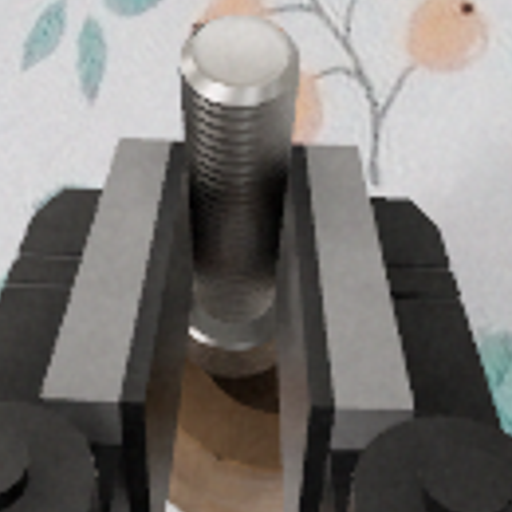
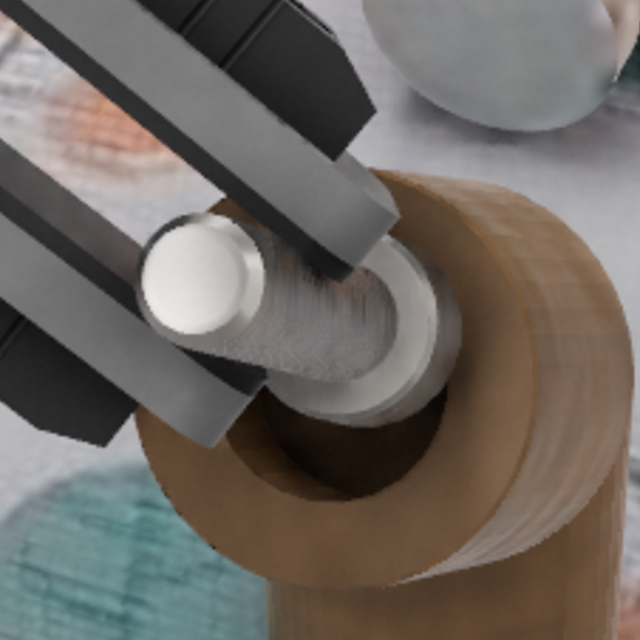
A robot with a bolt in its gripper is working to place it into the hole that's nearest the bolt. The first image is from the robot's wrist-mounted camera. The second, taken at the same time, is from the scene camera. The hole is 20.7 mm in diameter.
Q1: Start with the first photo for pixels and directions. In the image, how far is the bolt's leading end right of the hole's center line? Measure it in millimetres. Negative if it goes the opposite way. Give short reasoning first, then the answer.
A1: Leading end at (234, 322), hole at (275, 338)
Gap along the axis ≈ 2.1 mm
Pushed straight in, it lands at (232, 330)
Its miss has a component of 44.1 px left
Scale that way ≈ 7.62 px/mm
Offset = 44.1 / 7.62 = 5.8 mm
=> -5.8
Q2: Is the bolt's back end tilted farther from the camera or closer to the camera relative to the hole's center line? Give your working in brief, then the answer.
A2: Leading end at (234, 322)
30 mm back along its center line: (237, 191)
If it were straight, that would be at (264, 189)
The difference has a component of 8.7 px closer to the camera
At about 8.28 px/mm, that's 8.7 / 8.28 = 1.1 mm
Its back end leans asin(1.1 / 30) = 2° that way, so its leading end points farther from the camera
=> closer
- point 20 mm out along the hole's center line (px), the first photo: (301, 262)
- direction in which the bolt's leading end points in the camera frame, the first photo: [-0.01, 0.48, 0.88]
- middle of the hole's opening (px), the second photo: (327, 377)
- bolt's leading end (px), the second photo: (369, 330)
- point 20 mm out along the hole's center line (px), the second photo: (250, 382)
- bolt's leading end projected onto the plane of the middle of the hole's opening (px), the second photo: (377, 330)
